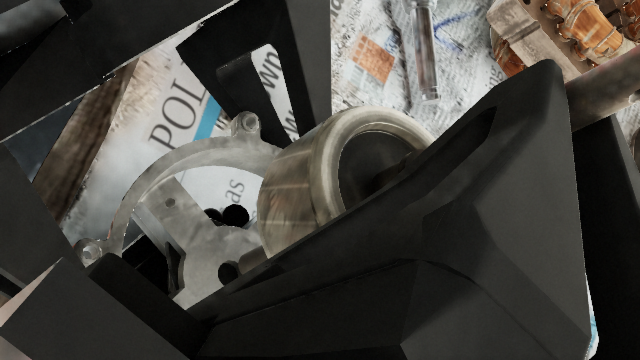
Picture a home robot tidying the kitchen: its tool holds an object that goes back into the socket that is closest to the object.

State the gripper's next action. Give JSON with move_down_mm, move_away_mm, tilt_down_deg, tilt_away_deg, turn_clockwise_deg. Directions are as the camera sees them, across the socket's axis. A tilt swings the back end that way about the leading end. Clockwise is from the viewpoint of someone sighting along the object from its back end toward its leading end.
{"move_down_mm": 0.1, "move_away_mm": -3.7, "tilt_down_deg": 2, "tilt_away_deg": -7, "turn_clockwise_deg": 0}
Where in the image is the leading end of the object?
(249, 265)
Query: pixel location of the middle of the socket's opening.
(230, 274)
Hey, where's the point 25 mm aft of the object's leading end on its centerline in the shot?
(295, 243)
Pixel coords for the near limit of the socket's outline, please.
(219, 278)
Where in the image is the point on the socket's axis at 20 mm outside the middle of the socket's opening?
(258, 262)
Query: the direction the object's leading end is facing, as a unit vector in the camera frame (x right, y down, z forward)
[-0.57, 0.34, 0.75]
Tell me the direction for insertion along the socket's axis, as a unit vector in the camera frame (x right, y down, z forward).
[-0.49, 0.27, 0.83]
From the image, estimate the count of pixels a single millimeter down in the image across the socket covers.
3.3
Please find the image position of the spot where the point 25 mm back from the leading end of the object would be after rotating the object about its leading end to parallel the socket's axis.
(287, 249)
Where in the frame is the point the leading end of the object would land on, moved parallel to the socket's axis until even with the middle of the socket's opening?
(241, 269)
